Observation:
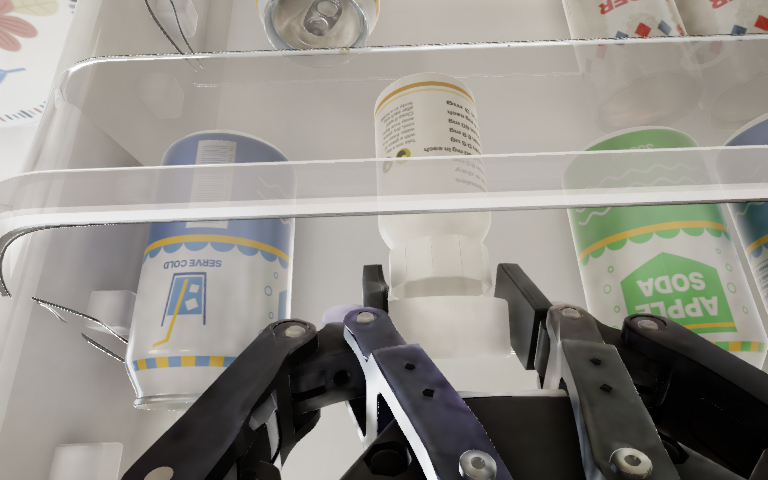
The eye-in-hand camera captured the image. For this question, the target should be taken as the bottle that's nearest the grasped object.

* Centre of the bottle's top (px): (440, 292)
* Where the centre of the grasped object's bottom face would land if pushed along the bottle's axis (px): (440, 284)
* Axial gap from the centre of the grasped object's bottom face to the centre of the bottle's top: 7.0 mm
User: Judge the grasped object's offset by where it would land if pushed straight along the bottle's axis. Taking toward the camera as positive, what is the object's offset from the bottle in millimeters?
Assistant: 9.3 mm
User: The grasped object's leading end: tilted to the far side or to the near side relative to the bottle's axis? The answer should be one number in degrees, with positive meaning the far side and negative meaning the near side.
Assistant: -8.1
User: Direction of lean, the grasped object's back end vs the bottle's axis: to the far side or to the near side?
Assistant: Far side
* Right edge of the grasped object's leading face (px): (507, 302)
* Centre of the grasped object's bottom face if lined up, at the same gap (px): (441, 310)
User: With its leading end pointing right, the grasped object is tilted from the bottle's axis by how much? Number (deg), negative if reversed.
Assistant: 1.8
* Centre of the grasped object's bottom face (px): (442, 303)
